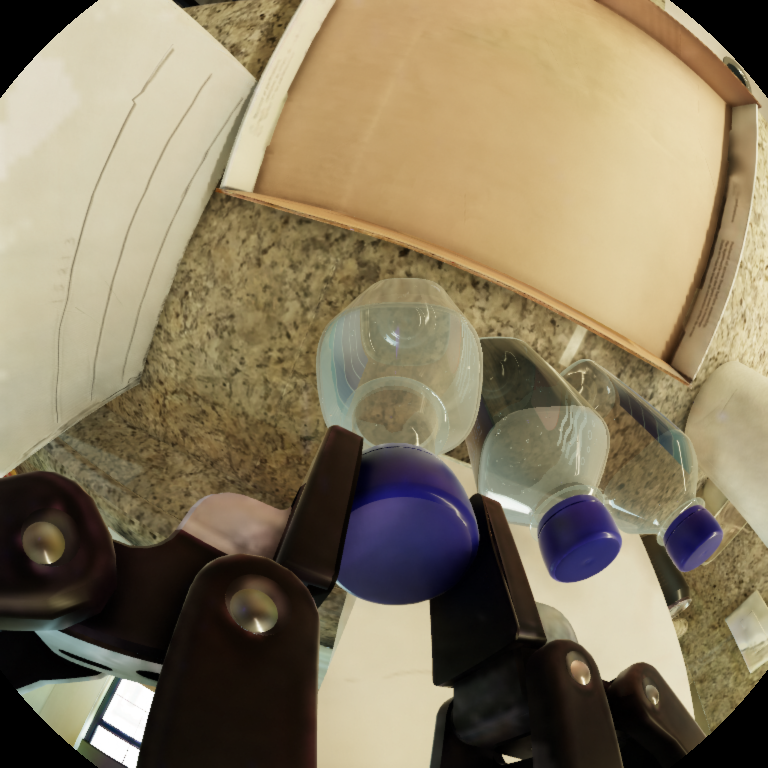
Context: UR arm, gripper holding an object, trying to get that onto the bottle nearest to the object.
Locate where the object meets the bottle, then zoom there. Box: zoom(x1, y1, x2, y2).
zoom(270, 350, 520, 600)
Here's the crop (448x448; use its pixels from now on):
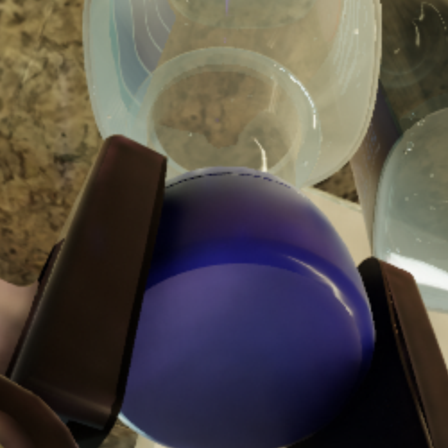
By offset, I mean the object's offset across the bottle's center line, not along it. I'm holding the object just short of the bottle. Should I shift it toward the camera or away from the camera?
I should shift it toward the camera.
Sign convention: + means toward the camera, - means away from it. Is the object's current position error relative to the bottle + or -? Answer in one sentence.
The error is -.
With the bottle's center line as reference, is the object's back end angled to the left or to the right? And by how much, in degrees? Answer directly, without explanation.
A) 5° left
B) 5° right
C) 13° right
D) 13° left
B
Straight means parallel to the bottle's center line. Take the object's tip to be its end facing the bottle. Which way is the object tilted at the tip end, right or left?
Left
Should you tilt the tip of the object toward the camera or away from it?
toward
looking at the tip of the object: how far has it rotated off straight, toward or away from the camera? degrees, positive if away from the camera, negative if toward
+13°
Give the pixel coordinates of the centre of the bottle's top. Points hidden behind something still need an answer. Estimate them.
(215, 205)
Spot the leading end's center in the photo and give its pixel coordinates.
(223, 265)
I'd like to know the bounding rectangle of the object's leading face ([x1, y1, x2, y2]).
[113, 162, 332, 350]
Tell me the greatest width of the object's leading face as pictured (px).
220
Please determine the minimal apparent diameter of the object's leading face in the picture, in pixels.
186
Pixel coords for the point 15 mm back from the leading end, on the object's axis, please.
(229, 333)
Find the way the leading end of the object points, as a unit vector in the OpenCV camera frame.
[-0.01, -0.18, 0.98]
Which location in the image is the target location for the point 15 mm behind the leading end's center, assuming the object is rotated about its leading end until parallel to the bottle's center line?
(215, 354)
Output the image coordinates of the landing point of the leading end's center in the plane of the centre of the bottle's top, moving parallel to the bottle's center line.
(227, 218)
